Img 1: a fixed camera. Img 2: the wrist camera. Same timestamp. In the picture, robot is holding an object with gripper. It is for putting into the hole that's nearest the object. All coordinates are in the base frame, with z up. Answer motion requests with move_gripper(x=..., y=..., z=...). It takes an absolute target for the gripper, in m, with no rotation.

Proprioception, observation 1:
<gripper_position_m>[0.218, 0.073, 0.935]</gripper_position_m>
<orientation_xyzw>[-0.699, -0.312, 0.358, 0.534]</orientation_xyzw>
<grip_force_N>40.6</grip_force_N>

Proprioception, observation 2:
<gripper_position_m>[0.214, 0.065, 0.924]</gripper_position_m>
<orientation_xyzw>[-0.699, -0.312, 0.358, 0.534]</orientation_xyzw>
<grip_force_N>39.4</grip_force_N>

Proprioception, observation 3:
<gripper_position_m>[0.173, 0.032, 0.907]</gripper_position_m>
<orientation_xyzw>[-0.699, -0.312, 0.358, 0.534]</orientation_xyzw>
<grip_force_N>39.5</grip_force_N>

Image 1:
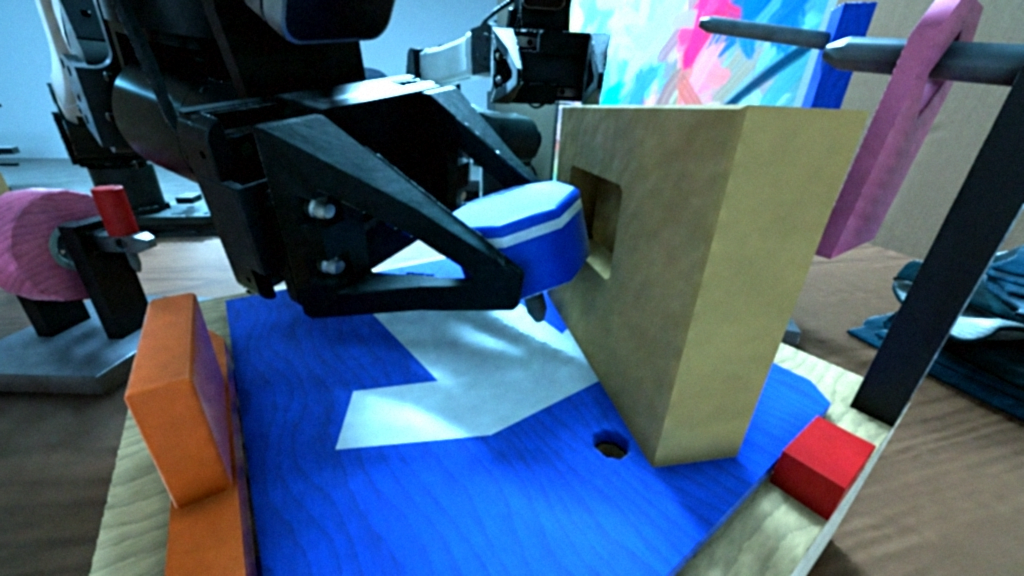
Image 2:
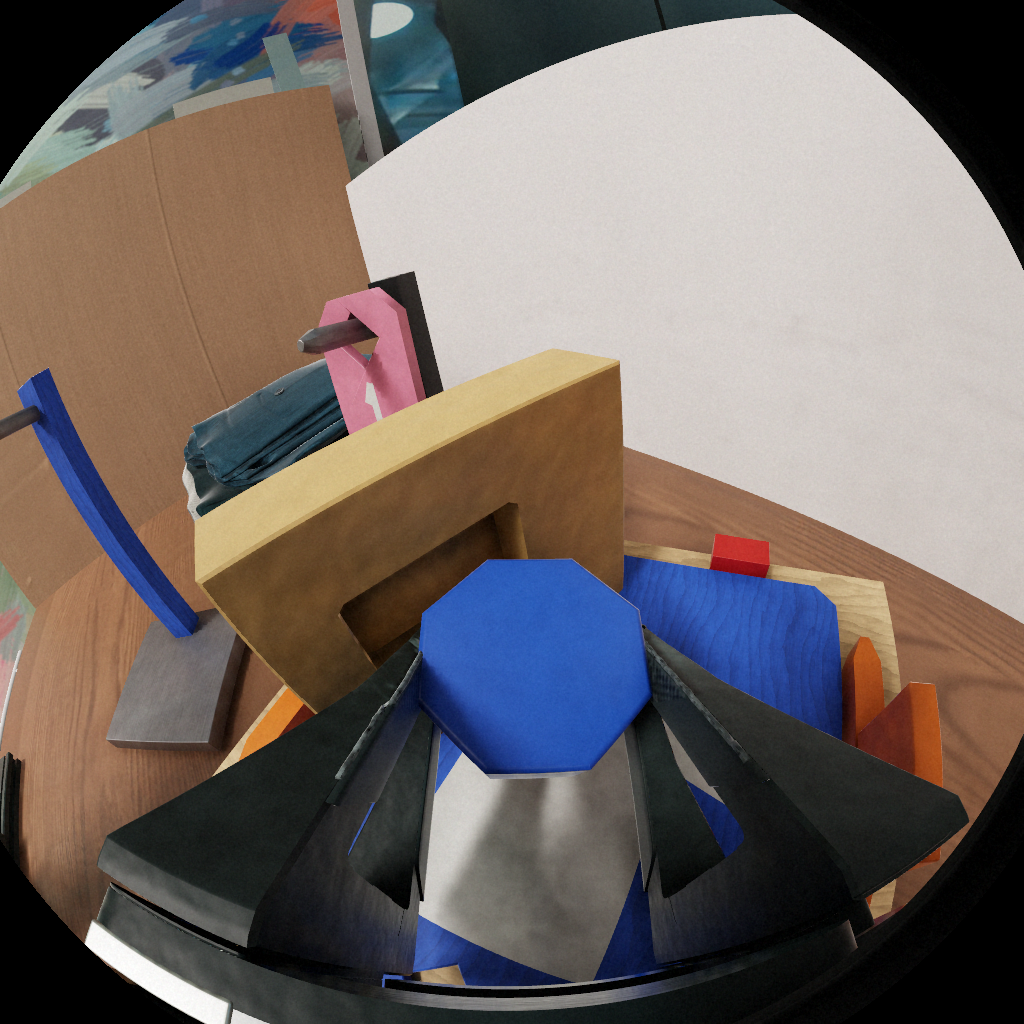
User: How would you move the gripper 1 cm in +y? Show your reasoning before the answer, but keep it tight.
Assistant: Now at [0.173, 0.032, 0.907]
Move by [0.000, 0.010, 0.000]
x: 0.173 + 0.000 = 0.173
y: 0.032 + 0.010 = 0.042
z: 0.907 + 0.000 = 0.907
So: move_gripper(x=0.173, y=0.042, z=0.907)
